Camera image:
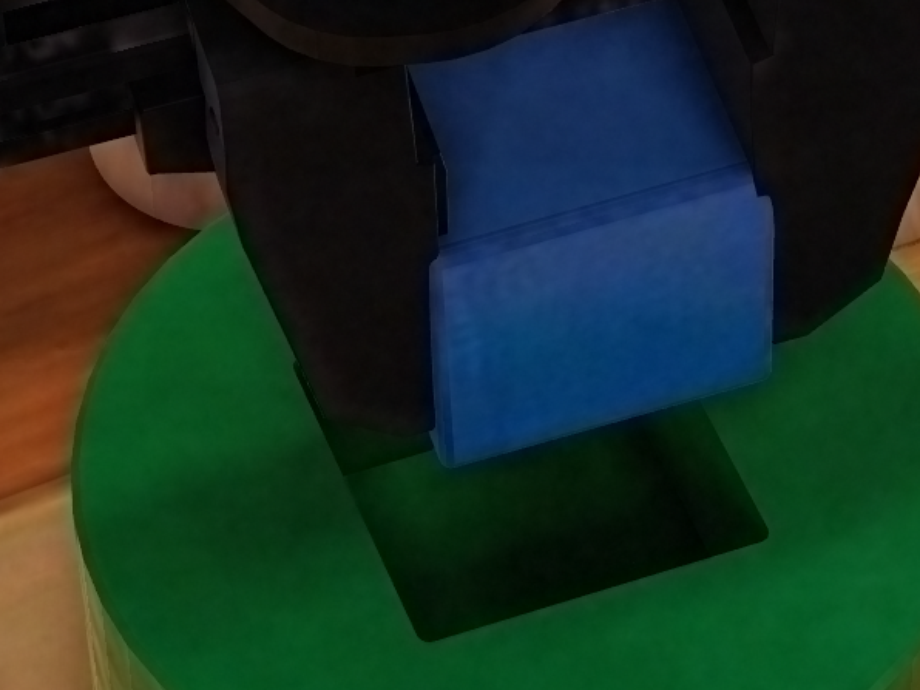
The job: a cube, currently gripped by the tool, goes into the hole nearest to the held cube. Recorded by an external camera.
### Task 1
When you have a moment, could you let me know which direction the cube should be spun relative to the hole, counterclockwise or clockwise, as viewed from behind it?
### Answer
Counterclockwise
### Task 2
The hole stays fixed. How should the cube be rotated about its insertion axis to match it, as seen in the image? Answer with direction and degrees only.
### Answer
counterclockwise 2.9 degrees
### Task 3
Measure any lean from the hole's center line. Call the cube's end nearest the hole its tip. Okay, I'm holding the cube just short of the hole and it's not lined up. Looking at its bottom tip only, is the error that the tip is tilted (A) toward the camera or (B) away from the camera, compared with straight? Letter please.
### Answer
B
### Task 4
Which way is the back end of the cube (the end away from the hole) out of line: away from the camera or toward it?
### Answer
Toward it
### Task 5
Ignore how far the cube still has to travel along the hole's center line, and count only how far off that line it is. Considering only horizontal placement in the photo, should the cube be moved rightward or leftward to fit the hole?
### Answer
It should be moved leftward.
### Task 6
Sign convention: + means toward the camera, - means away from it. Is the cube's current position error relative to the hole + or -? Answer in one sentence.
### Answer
The error is -.
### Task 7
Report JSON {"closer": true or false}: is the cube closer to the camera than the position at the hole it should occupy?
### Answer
{"closer": false}
